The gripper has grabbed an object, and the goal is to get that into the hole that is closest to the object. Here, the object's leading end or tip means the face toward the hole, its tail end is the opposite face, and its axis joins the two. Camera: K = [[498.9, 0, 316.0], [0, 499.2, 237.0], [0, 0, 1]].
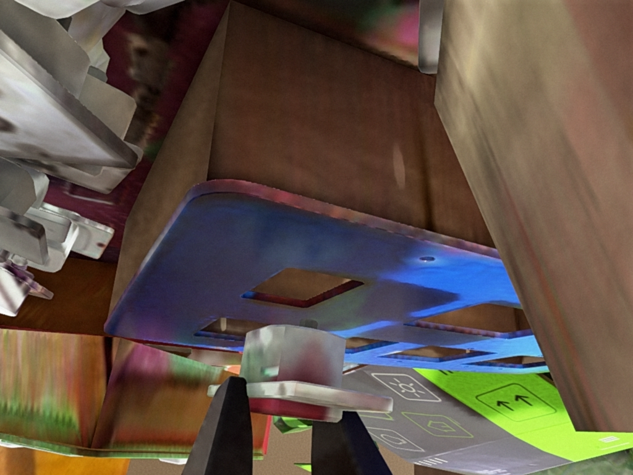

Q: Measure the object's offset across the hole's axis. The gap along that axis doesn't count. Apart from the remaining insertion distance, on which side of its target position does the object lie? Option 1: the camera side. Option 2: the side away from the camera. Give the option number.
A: 2
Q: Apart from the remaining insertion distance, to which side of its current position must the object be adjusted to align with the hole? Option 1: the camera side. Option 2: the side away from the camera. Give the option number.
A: 1
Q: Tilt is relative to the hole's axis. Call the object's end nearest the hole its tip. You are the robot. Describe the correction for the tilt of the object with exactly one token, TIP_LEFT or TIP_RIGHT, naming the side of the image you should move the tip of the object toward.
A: TIP_LEFT
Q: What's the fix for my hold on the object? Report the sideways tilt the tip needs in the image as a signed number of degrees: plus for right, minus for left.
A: -4.2°
